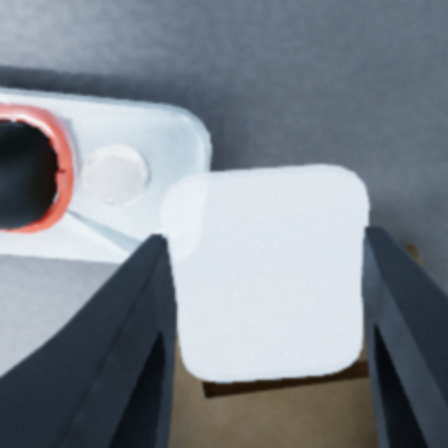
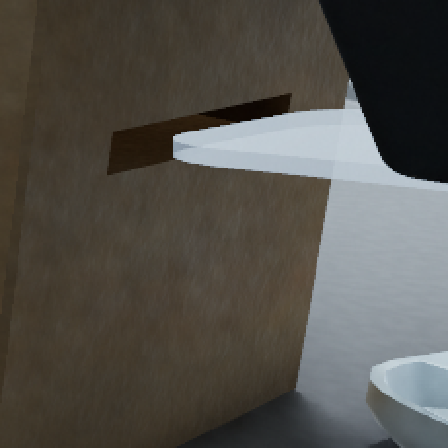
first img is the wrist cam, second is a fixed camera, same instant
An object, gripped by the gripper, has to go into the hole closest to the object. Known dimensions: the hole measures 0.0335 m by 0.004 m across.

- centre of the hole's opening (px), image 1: (292, 378)
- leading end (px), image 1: (273, 375)
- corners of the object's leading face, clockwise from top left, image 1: (203, 376), (343, 366), (344, 373), (203, 384)
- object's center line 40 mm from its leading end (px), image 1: (264, 208)
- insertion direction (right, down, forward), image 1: [0.14, 0.88, 0.45]
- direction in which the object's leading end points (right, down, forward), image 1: [0.04, 0.82, 0.57]
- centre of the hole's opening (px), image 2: (206, 131)
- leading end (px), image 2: (239, 130)
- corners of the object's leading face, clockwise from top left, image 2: (157, 137), (313, 108), (313, 123), (158, 154)
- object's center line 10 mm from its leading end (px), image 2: (351, 139)
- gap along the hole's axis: 2 mm
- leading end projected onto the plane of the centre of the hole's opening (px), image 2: (223, 127)
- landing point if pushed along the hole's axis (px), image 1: (274, 381)

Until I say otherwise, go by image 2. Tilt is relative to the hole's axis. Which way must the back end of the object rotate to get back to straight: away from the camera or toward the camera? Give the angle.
Away from the camera, 7°

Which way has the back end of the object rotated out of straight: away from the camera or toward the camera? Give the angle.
Toward the camera, 7°

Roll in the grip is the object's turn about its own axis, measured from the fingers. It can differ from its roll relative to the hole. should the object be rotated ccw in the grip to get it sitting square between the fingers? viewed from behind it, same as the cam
no

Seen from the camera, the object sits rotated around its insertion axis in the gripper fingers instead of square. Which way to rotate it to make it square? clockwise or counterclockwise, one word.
clockwise

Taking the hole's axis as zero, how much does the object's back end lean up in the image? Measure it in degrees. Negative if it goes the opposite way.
7

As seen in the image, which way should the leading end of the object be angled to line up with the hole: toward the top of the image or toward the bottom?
top

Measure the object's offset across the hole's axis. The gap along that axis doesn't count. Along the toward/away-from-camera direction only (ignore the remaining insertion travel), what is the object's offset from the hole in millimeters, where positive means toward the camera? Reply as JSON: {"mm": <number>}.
{"mm": -3}

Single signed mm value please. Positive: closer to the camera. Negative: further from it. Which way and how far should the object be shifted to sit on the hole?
3

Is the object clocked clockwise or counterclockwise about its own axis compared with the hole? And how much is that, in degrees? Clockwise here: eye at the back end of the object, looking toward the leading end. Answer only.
counterclockwise, 1°
